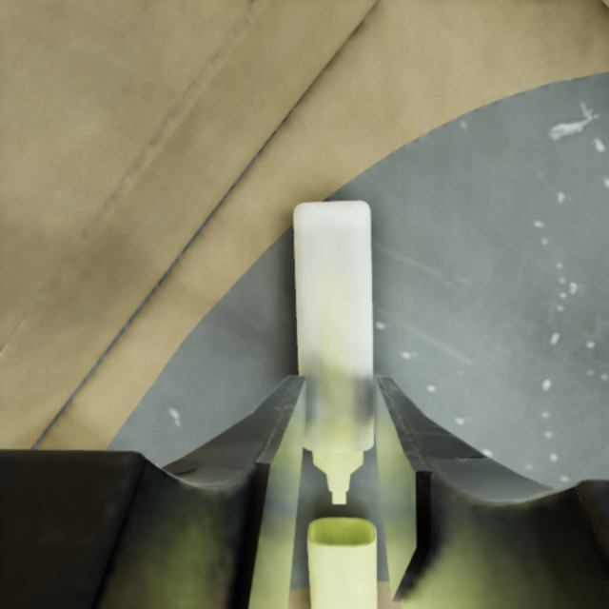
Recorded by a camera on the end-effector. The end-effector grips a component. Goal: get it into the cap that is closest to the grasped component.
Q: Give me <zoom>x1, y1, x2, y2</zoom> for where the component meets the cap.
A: <zoom>260, 400, 450, 590</zoom>
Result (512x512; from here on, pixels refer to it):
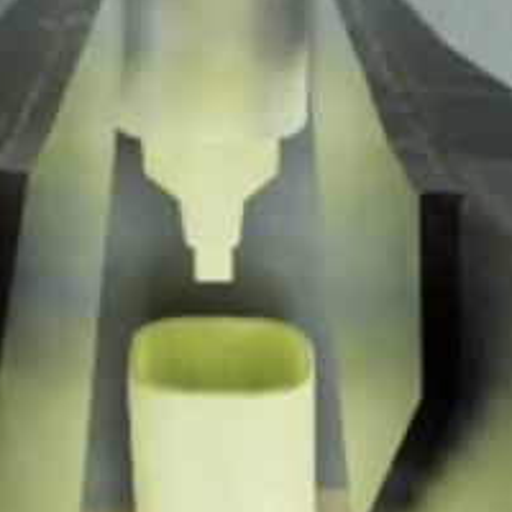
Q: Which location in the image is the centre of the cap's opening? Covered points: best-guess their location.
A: x=220, y=354
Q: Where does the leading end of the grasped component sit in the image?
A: x=213, y=278
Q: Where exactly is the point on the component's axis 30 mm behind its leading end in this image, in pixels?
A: x=207, y=56
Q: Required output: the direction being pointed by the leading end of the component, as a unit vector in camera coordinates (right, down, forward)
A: [0.04, 0.98, 0.20]
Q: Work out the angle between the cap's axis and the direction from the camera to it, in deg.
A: 54°
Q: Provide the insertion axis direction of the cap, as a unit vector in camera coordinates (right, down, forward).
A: [0.04, 0.98, 0.18]
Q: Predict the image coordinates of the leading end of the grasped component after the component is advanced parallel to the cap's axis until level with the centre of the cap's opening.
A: x=216, y=362
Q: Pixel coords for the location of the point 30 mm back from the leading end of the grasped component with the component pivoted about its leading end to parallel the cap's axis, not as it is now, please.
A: x=205, y=54
